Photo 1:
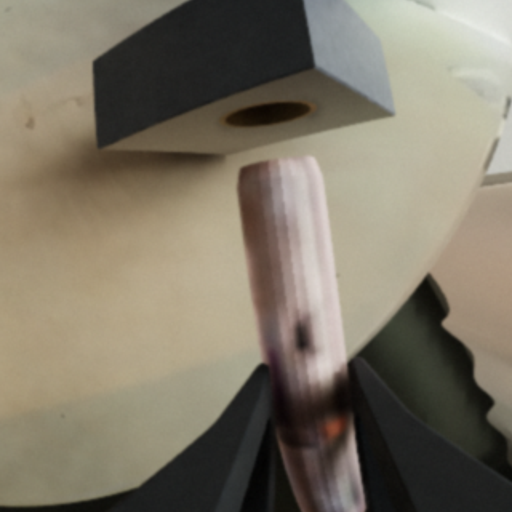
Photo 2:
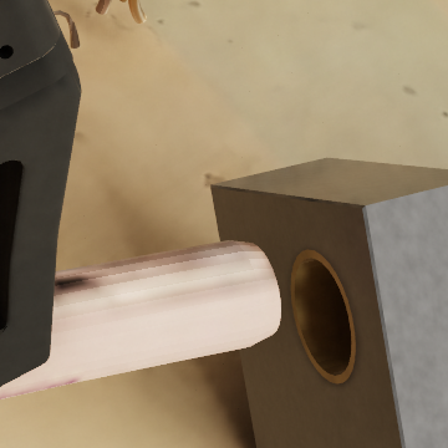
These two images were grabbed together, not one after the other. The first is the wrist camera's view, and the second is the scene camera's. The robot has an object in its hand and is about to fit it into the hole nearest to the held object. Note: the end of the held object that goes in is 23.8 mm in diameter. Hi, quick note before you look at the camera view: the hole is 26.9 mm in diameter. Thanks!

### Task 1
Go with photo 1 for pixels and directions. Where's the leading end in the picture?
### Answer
x=276, y=163
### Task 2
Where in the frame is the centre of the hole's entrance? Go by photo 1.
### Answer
x=268, y=115
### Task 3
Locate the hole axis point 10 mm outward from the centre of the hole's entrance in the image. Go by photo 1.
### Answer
x=272, y=146
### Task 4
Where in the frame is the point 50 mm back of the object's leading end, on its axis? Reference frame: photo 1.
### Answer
x=305, y=342
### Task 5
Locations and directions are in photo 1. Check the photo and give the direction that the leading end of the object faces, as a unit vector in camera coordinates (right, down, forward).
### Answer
[-0.15, -0.99, -0.03]
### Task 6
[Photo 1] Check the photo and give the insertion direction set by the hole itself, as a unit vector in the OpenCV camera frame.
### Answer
[-0.15, -0.99, -0.05]
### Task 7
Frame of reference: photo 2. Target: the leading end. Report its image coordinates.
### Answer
x=259, y=288
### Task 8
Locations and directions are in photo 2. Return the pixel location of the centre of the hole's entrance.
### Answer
x=322, y=316
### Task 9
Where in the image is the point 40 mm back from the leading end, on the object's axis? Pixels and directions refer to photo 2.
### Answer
x=87, y=330
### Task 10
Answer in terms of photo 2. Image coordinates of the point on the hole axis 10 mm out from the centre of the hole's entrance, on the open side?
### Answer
x=282, y=327
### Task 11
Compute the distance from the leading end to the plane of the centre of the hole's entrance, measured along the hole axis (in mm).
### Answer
17.0 mm
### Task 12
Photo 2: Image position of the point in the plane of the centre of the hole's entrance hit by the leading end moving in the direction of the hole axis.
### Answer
x=328, y=270
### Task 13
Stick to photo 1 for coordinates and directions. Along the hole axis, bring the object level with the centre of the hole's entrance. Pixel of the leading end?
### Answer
x=268, y=103
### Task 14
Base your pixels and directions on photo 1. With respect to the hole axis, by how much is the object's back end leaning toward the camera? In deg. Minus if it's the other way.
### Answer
1
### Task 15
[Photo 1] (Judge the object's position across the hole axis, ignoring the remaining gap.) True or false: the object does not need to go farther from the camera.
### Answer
False
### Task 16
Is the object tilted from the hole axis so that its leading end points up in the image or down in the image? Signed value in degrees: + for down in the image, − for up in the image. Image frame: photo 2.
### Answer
1
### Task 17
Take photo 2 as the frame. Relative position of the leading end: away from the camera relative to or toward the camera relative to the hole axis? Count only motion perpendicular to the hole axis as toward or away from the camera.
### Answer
Toward
